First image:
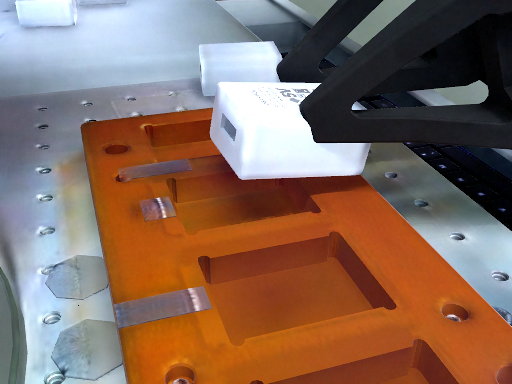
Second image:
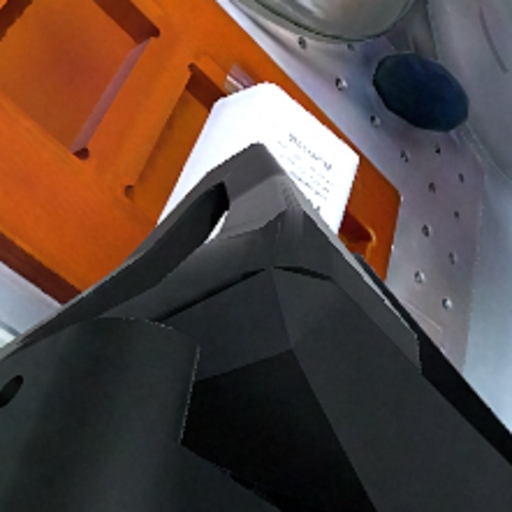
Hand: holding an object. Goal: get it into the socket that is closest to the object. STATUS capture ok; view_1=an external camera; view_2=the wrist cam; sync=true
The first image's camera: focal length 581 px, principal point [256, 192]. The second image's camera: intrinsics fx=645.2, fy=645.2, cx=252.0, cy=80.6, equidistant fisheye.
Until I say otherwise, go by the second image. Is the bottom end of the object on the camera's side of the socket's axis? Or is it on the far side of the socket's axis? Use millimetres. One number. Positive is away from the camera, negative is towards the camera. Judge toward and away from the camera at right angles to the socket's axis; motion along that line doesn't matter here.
-11.0
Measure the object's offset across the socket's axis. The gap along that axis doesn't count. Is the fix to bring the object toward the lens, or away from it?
Away from the lens, 11.0 mm.
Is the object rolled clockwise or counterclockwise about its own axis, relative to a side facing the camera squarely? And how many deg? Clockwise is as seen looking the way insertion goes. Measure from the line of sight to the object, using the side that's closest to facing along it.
35 degrees clockwise
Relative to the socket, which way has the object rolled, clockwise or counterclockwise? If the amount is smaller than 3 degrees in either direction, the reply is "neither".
Counterclockwise
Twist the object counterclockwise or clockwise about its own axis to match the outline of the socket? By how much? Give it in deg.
4 degrees clockwise
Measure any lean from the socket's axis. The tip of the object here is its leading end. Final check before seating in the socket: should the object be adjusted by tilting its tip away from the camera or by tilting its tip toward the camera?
It should be adjusted by tilting its tip 9° toward the camera.
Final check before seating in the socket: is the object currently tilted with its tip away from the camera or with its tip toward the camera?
It is tilted with its tip 9° away from the camera.
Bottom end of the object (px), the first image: [282, 157]
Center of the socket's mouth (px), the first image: [240, 195]
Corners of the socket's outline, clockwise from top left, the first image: [164, 179], [283, 161], [323, 212], [186, 236]
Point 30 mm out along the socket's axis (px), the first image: [240, 117]
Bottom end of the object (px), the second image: [226, 215]
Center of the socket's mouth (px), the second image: [210, 167]
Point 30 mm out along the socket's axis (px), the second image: [295, 136]
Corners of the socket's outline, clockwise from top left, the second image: [191, 59], [280, 145], [231, 281], [121, 195]
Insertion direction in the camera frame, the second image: [-0.70, 0.33, 0.63]
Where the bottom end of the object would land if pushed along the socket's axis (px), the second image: [196, 223]
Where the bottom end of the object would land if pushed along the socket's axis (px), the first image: [281, 184]
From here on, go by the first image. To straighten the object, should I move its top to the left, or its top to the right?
Top to the left
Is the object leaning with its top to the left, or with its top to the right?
Top to the right
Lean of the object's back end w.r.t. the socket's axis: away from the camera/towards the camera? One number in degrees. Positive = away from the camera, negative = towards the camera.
1
